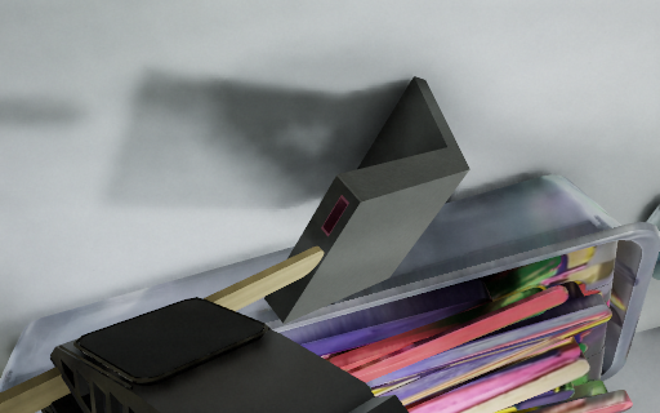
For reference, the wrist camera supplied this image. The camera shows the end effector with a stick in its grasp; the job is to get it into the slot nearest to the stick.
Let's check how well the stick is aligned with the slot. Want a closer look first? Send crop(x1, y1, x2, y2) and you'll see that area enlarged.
crop(200, 160, 410, 370)
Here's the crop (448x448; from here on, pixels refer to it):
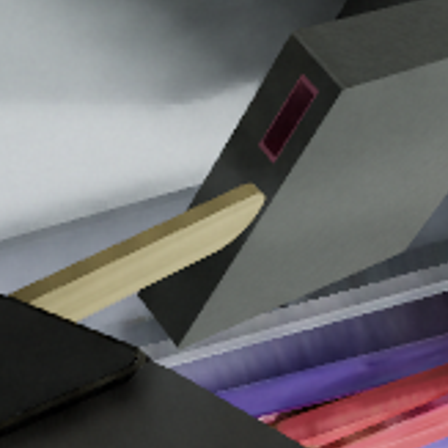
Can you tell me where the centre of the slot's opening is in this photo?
(287, 119)
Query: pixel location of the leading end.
(253, 207)
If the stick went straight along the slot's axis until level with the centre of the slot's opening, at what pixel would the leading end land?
(302, 189)
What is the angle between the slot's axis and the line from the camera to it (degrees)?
45
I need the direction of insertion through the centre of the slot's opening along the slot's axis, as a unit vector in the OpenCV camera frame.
[0.68, -0.20, 0.71]
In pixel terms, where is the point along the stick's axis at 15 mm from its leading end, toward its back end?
(160, 252)
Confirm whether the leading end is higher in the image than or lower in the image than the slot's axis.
lower
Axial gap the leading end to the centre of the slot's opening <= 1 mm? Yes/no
no
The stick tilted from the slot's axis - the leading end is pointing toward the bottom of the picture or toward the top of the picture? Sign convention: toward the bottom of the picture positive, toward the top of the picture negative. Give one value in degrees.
-4
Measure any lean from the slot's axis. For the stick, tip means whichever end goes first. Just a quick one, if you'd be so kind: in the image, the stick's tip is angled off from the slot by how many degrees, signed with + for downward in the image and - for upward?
-4°
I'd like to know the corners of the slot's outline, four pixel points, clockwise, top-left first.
(300, 79), (314, 95), (275, 157), (262, 142)
